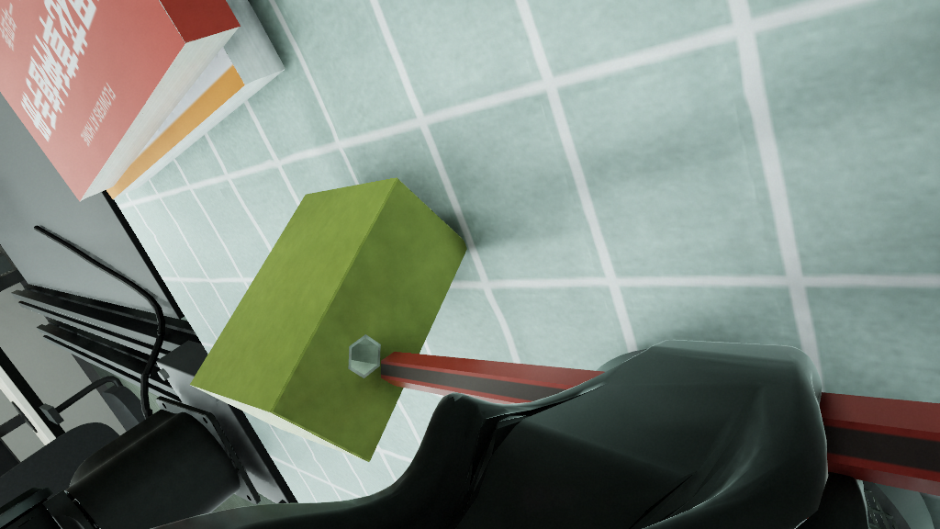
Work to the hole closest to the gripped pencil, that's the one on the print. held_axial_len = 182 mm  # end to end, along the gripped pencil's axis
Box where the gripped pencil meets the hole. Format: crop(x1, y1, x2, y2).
crop(340, 290, 530, 480)
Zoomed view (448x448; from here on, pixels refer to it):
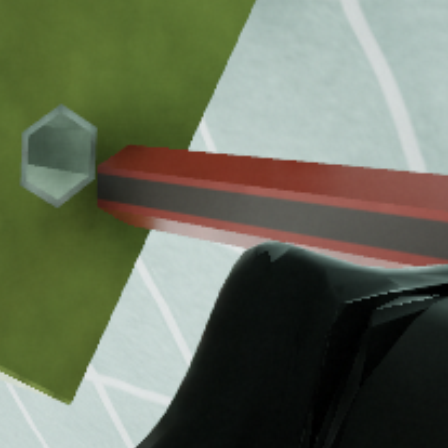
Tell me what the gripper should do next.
Tilt the gripped pencil's back end 12° farther from the camera, pivoting on its leading end. Shift the gripped pencil 2 mm up in the image and 7 mm closer to the camera. Then slide it straight in.
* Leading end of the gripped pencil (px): (128,184)
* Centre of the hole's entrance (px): (59,155)
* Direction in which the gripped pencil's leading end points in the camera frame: [-0.54, 0.08, 0.84]
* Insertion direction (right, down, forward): [-0.70, 0.01, 0.71]
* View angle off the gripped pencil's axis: 26°
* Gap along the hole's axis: 3 mm
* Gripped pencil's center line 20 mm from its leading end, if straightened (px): (264,208)
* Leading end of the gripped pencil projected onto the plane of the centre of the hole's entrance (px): (107,180)
